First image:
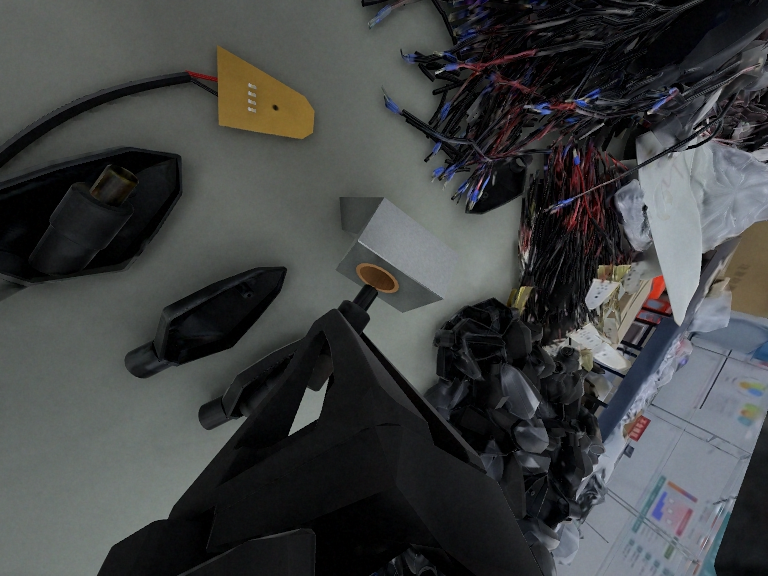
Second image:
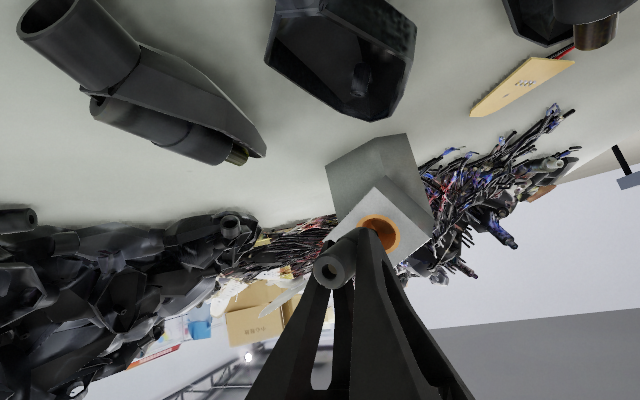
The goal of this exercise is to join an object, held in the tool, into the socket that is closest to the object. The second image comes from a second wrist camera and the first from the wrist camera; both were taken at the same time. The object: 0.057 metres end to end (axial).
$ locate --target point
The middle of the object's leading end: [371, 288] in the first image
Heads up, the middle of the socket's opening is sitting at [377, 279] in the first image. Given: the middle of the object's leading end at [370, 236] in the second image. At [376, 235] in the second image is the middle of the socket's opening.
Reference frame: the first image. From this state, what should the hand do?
Tilt the object's rear end 7 degrees right and 6 degrees towards the camera, pivoting on its leading end. Move the object 2.6 mm towards the camera. Then slide it straight in.
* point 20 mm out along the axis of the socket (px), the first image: [361, 309]
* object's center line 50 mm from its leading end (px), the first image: [314, 370]
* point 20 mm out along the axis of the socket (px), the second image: [367, 249]
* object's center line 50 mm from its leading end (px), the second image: [336, 265]
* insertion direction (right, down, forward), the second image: [0.42, -0.28, 0.87]
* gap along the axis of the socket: 5.6 mm
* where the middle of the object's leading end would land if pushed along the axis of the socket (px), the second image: [373, 232]
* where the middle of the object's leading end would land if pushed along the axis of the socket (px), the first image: [375, 280]
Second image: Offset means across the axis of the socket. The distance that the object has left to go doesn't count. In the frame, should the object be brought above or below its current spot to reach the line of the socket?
Below
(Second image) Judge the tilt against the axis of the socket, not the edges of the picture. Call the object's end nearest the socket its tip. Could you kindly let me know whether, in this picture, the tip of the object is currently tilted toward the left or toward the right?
The tip is tilted toward the right.
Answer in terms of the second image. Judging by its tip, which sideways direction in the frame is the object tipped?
Right
